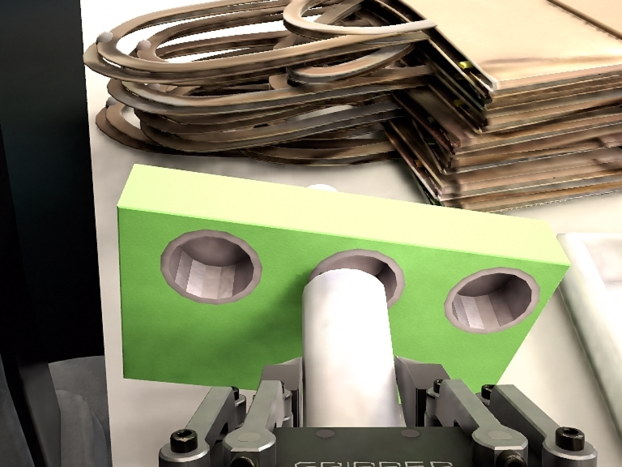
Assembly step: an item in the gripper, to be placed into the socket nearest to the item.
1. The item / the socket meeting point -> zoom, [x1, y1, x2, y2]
[200, 137, 530, 467]
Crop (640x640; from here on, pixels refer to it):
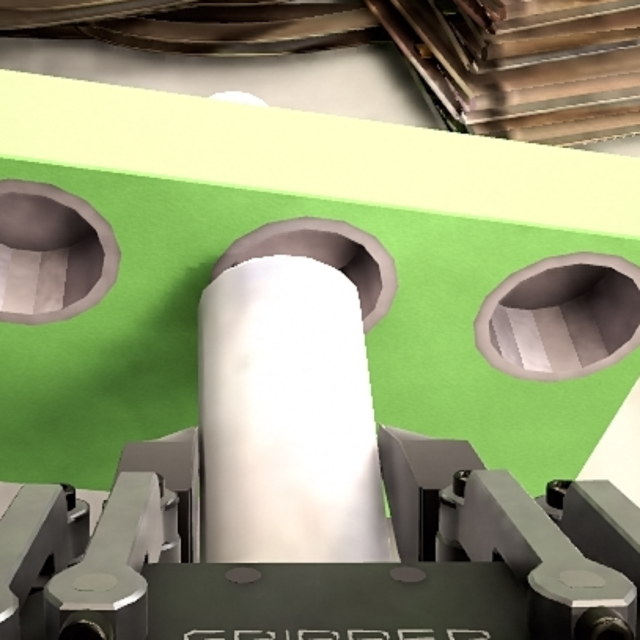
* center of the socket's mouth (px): (302, 289)
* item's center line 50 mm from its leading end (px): (292, 511)
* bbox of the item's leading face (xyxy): [200, 251, 355, 340]
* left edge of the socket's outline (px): (223, 297)
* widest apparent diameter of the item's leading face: 155 px
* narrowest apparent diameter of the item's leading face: 88 px
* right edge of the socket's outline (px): (383, 281)
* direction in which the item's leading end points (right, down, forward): [-0.02, -0.76, 0.65]
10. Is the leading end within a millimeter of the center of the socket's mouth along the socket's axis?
no
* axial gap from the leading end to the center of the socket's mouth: 7 mm
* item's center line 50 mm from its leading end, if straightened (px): (295, 486)
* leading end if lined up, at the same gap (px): (305, 312)
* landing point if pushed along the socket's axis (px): (276, 275)
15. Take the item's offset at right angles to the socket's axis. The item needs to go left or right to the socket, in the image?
Right
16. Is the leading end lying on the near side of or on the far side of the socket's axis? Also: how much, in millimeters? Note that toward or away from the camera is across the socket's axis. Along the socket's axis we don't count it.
near side, 5 mm
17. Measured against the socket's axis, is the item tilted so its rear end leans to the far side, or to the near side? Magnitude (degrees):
far side, 10 deg
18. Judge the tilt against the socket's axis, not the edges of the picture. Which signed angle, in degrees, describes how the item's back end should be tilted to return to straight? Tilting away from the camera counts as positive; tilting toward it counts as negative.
-10°
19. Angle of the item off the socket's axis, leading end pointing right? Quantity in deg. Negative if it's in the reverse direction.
1
